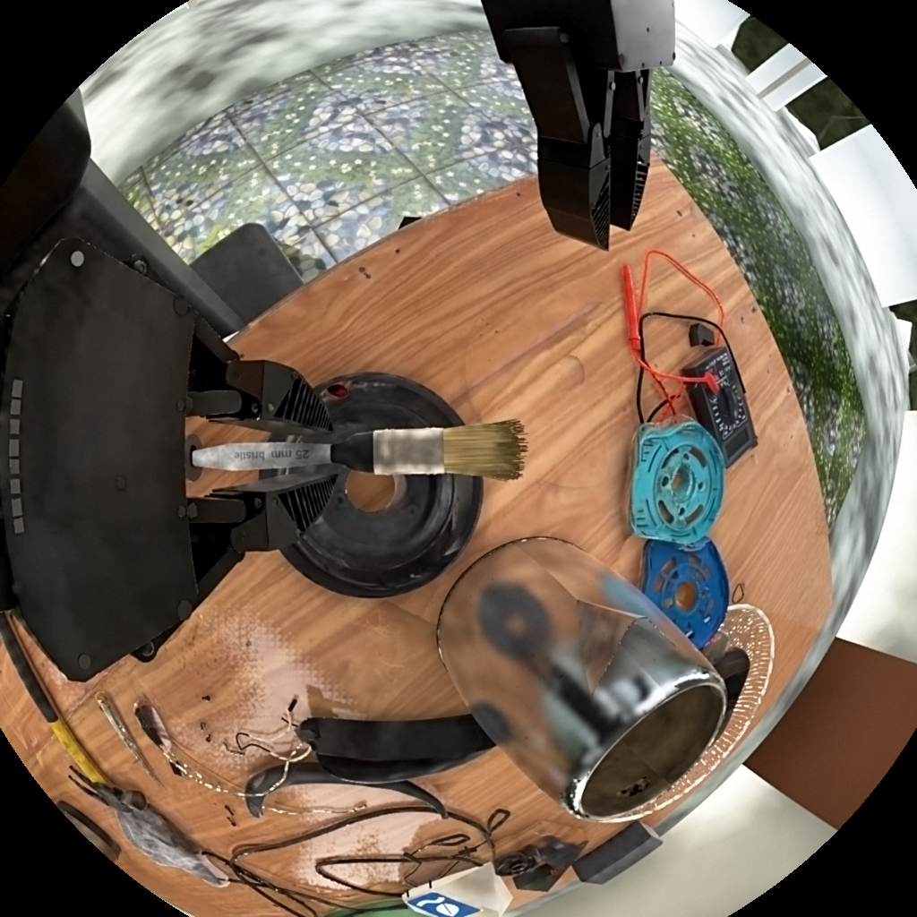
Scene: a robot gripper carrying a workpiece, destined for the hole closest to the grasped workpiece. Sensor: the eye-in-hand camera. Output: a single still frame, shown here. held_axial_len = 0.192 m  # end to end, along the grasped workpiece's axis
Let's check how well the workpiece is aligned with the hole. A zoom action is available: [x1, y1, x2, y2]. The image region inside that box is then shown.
[150, 400, 280, 530]
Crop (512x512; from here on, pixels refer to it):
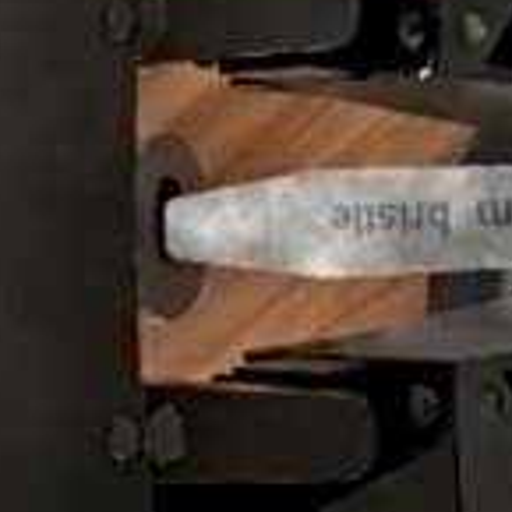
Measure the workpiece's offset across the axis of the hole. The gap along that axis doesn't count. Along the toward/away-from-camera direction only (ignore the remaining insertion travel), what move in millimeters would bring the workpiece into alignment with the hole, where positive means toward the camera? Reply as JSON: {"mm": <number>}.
{"mm": -7.0}
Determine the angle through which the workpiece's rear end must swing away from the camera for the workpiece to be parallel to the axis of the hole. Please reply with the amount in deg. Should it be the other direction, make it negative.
14
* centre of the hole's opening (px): [169, 226]
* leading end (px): [178, 228]
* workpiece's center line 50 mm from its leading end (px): [433, 219]
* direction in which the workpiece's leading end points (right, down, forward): [-1.00, 0.02, 0.03]
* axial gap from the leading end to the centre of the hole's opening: 5.7 mm
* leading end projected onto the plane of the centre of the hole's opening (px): [148, 229]
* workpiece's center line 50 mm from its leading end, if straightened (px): [467, 222]
